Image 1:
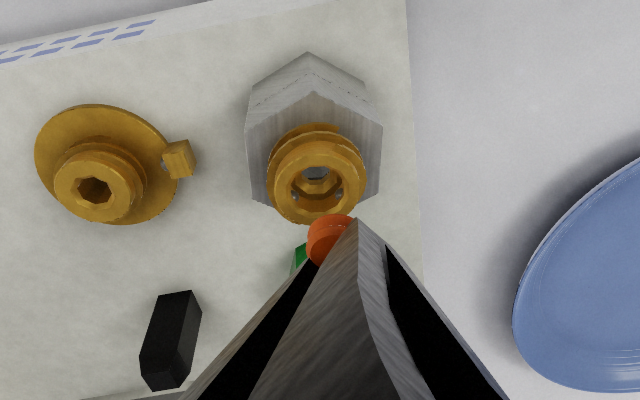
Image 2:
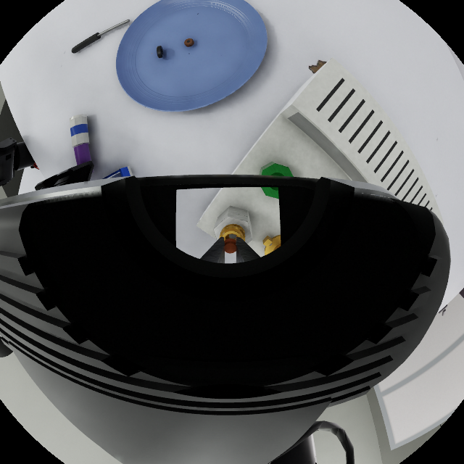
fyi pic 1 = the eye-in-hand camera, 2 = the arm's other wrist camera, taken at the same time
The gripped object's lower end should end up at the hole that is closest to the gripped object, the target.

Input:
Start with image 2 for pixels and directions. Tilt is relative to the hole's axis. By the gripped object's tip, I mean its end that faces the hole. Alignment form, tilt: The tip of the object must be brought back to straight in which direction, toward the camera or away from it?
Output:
The tip must be brought back 4° away from the camera.
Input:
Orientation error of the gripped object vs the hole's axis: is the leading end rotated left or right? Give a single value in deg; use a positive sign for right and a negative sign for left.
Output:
-5
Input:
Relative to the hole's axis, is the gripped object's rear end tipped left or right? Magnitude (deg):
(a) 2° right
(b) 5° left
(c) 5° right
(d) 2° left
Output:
c
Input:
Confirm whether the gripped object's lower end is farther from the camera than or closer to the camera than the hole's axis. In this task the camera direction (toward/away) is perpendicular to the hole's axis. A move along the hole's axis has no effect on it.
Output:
Closer
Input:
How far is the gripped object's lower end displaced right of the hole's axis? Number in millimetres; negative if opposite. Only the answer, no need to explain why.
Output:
-1.1
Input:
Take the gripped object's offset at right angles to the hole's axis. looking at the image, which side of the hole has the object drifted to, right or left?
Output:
left
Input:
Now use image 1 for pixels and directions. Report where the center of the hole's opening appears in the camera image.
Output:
(317, 192)
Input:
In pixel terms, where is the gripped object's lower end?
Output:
(336, 232)
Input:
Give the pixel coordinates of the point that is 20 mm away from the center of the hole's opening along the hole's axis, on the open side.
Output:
(323, 248)
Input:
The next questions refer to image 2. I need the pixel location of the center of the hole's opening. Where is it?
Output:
(231, 240)
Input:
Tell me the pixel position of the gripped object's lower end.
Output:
(230, 243)
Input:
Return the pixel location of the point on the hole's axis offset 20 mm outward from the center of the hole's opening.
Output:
(230, 252)
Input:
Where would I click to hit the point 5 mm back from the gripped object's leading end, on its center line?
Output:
(230, 247)
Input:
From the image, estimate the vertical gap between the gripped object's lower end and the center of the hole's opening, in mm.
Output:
12.4 mm
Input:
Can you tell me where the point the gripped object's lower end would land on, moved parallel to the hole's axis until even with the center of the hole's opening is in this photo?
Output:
(231, 237)
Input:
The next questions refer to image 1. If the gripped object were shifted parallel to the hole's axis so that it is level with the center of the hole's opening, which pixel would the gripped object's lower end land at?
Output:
(331, 200)
